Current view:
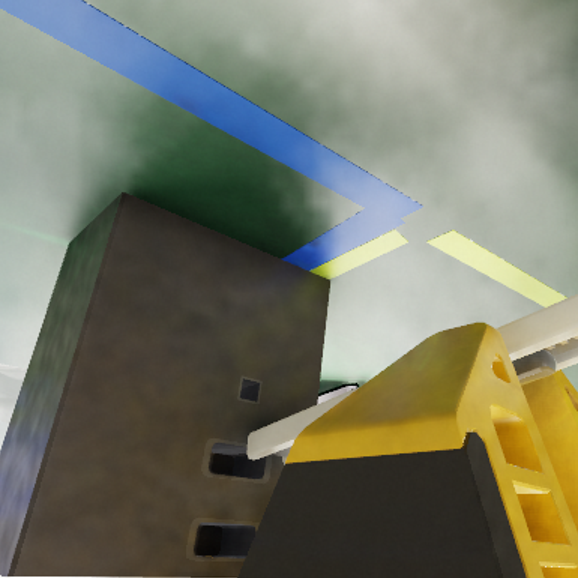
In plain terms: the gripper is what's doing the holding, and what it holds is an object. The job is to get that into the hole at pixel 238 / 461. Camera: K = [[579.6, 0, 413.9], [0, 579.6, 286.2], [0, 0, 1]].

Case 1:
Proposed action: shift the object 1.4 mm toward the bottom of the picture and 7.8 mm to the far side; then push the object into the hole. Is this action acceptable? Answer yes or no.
No. That move goes the wrong way. Tilt the object's tail end 8.1° toward the bottom of the picture and 7.6° to the near side, pivoting on its leading end. Shift the object 1.4 mm toward the bottom of the picture and 7.8 mm to the near side. Then push it straight in.
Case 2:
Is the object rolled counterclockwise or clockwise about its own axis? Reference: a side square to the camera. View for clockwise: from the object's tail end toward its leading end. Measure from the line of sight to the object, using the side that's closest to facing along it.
clockwise
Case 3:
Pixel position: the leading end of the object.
[268, 451]
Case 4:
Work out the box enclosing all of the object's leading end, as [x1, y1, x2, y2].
[244, 432, 291, 468]
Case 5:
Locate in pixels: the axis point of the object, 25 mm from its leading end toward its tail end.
[334, 425]
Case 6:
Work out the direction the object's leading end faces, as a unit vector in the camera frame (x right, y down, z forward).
[-0.77, 0.39, 0.50]
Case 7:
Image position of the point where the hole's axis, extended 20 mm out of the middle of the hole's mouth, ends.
[283, 454]
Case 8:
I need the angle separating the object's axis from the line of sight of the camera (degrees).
41.2
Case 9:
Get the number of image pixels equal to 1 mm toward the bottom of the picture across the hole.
4.0
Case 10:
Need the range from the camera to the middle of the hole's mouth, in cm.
16.3 cm
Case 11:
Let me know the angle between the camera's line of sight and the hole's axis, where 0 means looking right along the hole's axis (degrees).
30.2
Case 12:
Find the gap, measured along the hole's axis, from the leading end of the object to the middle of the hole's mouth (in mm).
2.1
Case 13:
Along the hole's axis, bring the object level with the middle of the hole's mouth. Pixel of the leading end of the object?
[264, 451]
